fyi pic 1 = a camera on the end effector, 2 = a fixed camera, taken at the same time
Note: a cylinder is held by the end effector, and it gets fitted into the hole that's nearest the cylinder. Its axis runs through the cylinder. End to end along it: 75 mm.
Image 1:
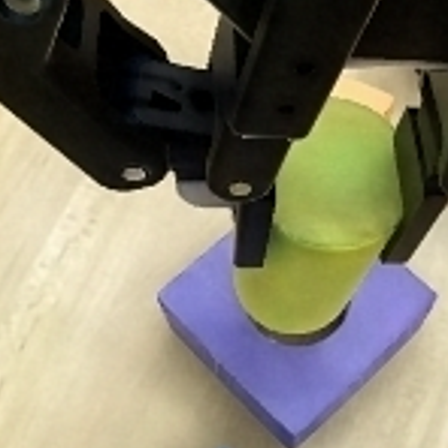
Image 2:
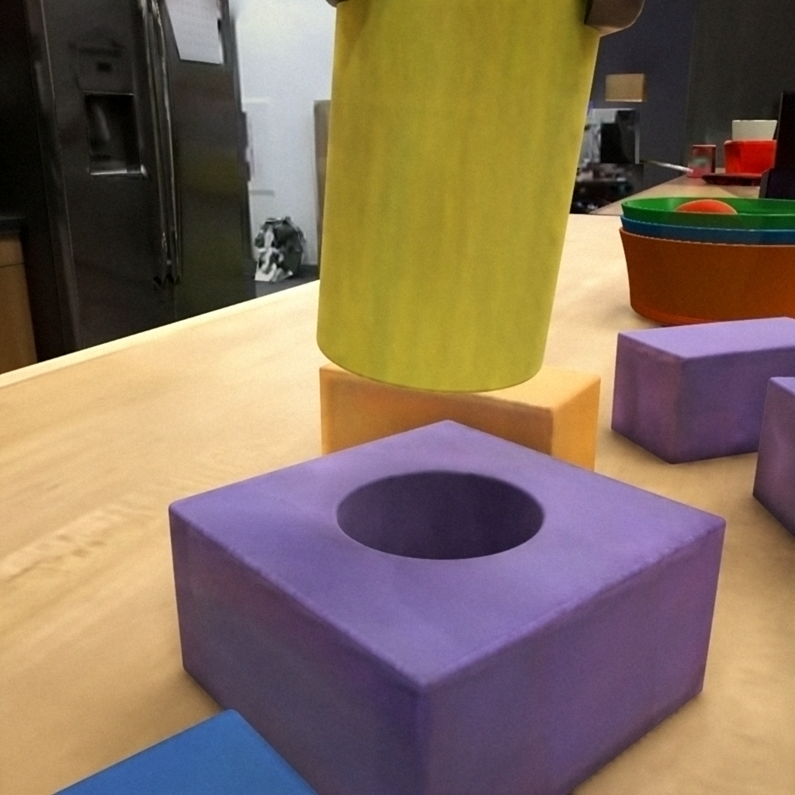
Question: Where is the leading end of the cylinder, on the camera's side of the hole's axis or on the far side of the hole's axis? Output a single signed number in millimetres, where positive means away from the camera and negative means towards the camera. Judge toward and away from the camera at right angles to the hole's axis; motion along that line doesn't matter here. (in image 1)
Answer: -7.0

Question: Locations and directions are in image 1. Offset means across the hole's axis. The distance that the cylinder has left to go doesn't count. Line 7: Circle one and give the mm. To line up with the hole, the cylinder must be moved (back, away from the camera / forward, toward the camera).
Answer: Back, away from the camera, 7.0 mm

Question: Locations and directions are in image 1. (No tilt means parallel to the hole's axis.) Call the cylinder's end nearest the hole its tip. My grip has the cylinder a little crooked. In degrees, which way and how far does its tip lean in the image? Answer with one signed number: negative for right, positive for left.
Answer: 6.2°

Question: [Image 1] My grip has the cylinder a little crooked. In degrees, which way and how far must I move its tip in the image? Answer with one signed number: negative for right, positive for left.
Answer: -6.2°

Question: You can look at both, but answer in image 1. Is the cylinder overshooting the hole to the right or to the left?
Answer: left

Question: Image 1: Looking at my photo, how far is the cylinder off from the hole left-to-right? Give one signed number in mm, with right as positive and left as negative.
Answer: -1.7 mm

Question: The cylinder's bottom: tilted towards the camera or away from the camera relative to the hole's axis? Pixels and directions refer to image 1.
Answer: away
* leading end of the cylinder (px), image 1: [293, 276]
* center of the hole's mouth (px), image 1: [297, 295]
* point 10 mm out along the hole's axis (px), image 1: [297, 285]
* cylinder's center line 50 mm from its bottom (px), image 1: [316, 214]
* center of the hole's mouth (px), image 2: [439, 509]
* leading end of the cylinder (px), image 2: [429, 349]
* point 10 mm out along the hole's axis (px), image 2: [439, 460]
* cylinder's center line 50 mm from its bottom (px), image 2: [467, 28]
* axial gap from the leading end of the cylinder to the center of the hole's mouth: 32.9 mm
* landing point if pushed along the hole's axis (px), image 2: [427, 525]
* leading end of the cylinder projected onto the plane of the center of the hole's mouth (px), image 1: [291, 313]
